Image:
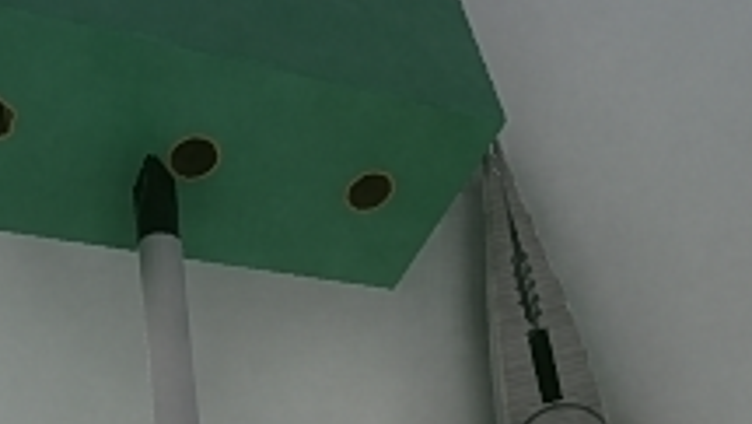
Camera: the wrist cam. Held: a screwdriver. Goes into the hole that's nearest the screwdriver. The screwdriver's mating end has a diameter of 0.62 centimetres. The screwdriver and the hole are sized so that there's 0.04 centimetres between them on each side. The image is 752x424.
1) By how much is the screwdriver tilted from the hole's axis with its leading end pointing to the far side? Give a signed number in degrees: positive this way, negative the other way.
-7
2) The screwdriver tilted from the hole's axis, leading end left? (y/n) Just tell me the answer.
No
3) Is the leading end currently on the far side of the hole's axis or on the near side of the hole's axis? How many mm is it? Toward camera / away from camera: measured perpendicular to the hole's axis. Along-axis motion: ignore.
Near side, 3 mm
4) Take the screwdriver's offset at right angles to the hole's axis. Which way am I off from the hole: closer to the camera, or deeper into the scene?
Closer to the camera.
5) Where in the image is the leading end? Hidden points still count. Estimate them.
(151, 158)
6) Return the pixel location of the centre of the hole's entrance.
(193, 158)
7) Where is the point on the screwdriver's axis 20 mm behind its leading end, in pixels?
(163, 281)
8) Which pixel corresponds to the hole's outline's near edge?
(189, 139)
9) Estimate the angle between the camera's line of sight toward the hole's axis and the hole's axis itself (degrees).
44 degrees
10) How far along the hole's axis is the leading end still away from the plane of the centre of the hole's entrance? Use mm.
1 mm
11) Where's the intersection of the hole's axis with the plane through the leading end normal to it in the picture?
(194, 161)
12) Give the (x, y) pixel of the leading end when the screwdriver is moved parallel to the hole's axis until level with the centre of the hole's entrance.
(150, 155)
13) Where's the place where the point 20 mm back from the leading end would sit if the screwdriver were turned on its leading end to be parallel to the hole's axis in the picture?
(177, 267)
